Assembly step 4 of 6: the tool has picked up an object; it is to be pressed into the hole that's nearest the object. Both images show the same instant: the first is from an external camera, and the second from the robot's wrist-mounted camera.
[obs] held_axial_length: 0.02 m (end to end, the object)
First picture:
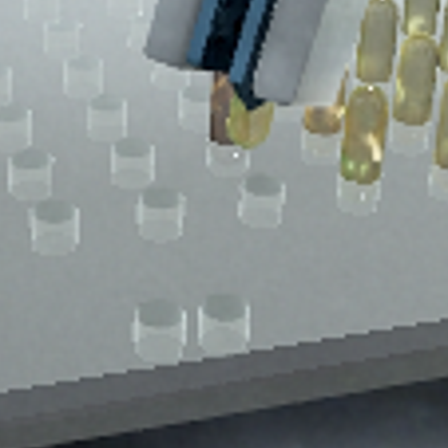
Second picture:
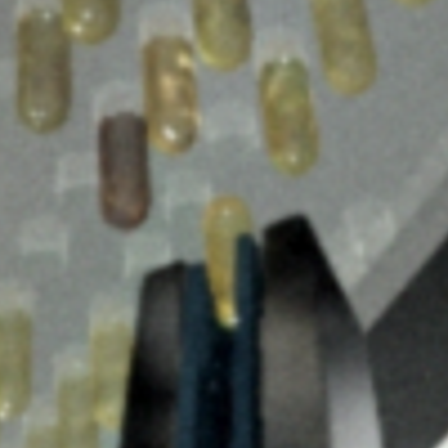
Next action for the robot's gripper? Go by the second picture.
Swing the object's rear end 9 degrees to the far side, pivoting on its leading end. Shift the object 2.0 mm right and 2.4 mm to the near side. Then guide it straight in.
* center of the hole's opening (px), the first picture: [262, 185]
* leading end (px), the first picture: [244, 146]
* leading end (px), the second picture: [224, 201]
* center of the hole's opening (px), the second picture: [233, 148]
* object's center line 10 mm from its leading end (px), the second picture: [232, 261]
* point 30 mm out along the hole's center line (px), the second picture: [258, 359]
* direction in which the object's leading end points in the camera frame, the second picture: [-0.15, -0.55, 0.82]
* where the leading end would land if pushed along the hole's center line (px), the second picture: [220, 160]
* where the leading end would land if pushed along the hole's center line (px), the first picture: [242, 185]
